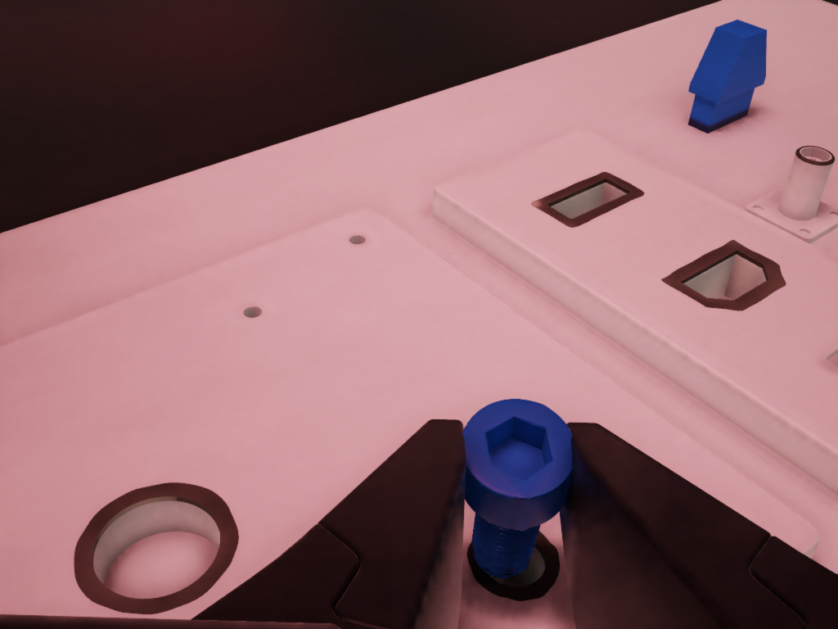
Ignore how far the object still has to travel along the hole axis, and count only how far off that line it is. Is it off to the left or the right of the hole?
left
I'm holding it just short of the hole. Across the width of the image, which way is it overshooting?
To the left.
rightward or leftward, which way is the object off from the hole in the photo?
leftward
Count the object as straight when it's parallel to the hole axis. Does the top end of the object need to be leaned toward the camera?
No
